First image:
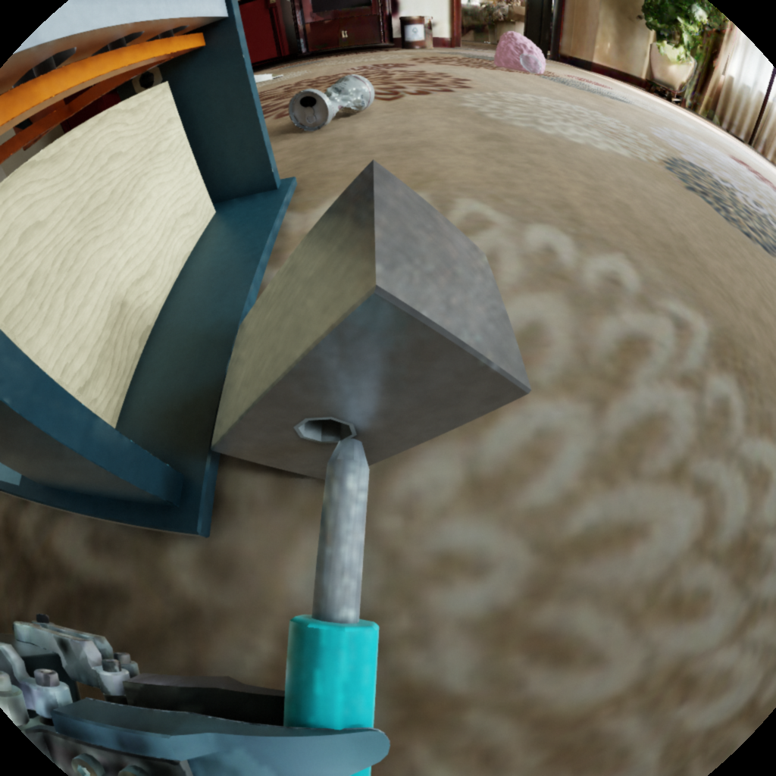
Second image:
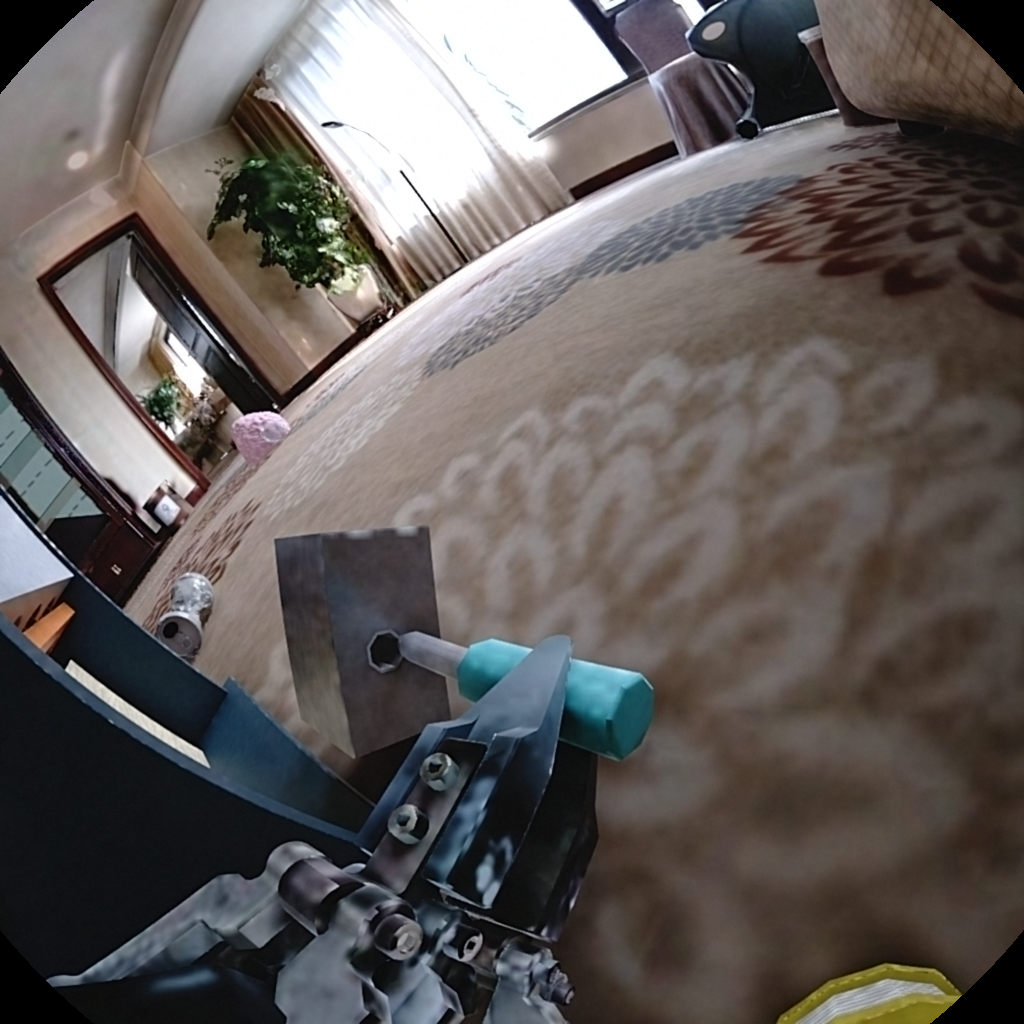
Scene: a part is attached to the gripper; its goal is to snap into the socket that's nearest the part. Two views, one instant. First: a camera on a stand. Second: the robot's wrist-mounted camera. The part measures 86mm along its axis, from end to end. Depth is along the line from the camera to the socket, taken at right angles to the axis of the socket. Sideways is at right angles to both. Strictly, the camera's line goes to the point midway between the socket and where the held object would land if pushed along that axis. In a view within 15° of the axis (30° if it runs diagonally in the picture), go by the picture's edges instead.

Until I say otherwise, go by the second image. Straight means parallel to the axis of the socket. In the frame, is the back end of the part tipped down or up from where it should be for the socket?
down

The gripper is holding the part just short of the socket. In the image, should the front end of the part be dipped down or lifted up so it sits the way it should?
down

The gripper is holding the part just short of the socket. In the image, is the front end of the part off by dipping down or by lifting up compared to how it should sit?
up

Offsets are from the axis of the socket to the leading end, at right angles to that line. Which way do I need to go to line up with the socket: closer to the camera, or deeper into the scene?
Closer to the camera.

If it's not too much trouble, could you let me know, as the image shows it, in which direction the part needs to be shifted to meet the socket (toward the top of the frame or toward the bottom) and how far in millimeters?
Toward the bottom of the frame, 4.3 mm

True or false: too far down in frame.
False

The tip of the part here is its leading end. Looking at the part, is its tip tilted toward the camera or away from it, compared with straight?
away
